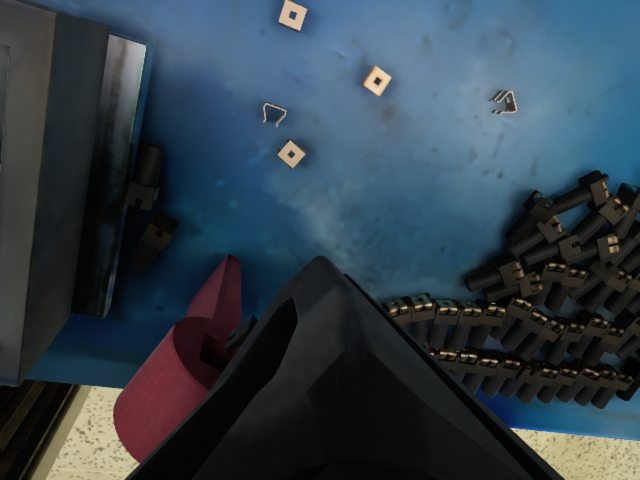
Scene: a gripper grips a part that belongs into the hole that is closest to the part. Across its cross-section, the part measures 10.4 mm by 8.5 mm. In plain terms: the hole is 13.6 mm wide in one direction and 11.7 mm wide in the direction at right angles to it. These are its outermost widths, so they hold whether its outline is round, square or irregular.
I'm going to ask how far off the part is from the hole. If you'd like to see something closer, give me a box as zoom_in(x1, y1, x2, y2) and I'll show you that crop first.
zoom_in(150, 270, 300, 420)
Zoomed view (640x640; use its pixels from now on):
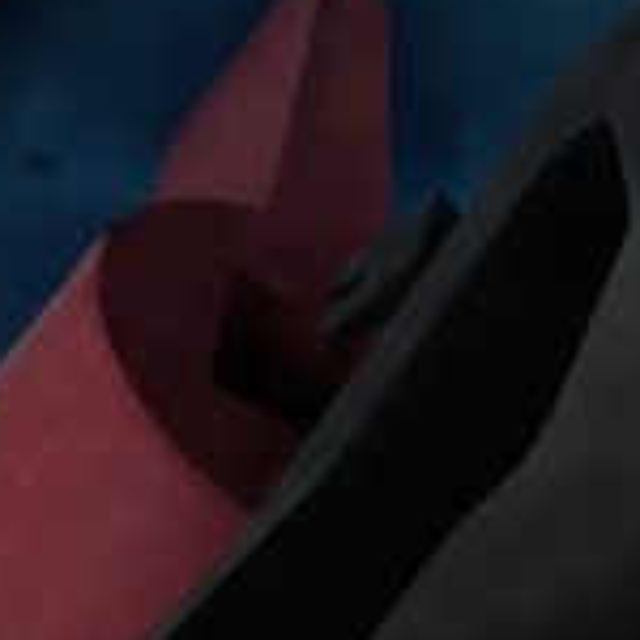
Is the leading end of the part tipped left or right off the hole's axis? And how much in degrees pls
9° left
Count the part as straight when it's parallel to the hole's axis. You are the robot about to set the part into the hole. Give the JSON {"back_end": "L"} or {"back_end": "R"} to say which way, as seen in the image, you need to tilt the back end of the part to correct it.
{"back_end": "L"}
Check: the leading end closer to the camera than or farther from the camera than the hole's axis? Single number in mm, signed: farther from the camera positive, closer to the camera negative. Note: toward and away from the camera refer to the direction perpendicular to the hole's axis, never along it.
-2.9
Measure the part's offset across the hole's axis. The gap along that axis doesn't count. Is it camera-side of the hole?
Yes.
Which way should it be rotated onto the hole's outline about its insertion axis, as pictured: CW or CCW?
CCW
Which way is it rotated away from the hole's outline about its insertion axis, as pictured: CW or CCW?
CW
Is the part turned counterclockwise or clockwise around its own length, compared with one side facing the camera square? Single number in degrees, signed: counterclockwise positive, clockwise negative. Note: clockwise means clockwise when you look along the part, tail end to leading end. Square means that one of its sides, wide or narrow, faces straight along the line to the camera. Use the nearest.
+19
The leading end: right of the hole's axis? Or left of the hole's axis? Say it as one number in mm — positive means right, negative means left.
+2.8
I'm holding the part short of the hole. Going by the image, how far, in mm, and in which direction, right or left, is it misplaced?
2.8 mm, right
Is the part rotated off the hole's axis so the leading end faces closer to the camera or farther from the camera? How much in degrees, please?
1° farther
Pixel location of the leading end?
(392, 365)
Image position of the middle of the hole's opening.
(318, 376)
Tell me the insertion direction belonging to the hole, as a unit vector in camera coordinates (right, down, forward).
[-0.63, 0.75, 0.20]
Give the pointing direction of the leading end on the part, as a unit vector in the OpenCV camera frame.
[-0.74, 0.64, 0.22]
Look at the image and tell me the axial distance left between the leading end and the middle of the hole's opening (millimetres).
5.2
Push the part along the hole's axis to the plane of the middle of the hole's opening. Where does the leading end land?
(338, 428)
